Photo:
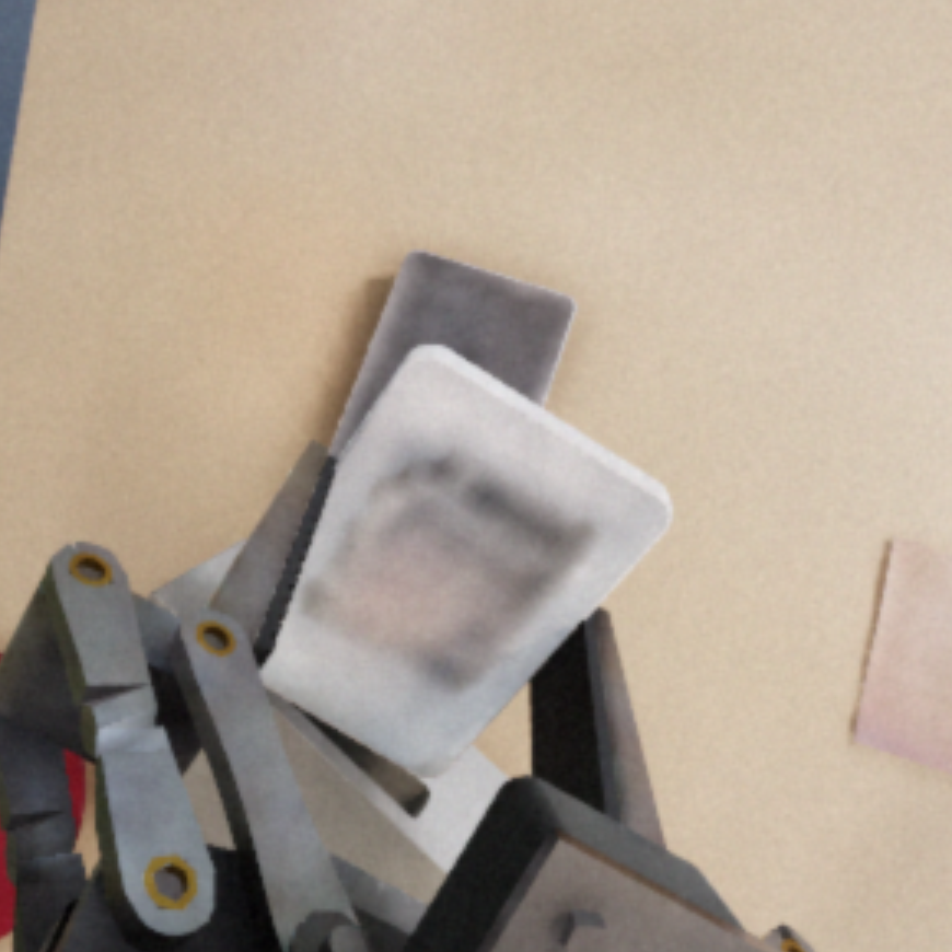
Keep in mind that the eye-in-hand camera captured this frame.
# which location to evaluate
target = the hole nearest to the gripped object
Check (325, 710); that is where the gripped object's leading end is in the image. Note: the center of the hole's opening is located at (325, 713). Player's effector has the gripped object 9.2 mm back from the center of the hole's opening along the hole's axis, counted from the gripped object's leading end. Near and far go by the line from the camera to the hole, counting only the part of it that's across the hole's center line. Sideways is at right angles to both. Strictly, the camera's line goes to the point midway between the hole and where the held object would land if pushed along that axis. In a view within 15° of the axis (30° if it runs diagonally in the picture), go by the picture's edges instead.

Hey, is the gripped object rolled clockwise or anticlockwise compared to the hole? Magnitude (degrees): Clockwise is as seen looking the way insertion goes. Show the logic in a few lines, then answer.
Across its leading end, its midline runs from (221, 648) to (427, 771)
Matched to the hole, that would run from (239, 627) to (417, 798)
So it's rolled about 19° anticlockwise
Final answer: Anticlockwise, 19°
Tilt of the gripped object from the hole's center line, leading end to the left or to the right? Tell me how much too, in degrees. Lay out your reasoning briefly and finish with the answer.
Leading end at (325, 710)
50 mm back along its center line: (437, 567)
If it were straight, that would be at (433, 566)
The difference has a component of 4.2 px to the right
At about 4.68 px/mm, that's 4.2 / 4.68 = 0.9 mm
Its tail end leans asin(0.9 / 50) = 1° that way, so its leading end points to the left
Final answer: Left, 1°
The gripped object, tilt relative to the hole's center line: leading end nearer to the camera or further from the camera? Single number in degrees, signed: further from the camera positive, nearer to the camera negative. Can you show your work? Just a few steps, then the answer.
If it were straight, the gripped object would be seen about 49° from end-on
It's seen about 49° from end-on
Its tail end leans 49 - 49 = 0°
Final answer: 0
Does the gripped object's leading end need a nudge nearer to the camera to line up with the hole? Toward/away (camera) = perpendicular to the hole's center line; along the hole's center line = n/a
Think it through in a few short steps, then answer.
Leading end at (325, 710), hole at (325, 713)
Gap along the axis ≈ 9.2 mm
Pushed straight in, it lands at (307, 734)
Its miss has a component of 27.3 px nearer to the camera
Scale that way ≈ 2.83 px/mm
Offset = 27.3 / 2.83 = 9.6 mm
Final answer: No
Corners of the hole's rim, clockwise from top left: (219, 635), (245, 617), (434, 793), (415, 821)
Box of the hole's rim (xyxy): [219, 617, 434, 821]
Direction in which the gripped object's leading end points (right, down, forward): [-0.51, 0.76, 0.41]
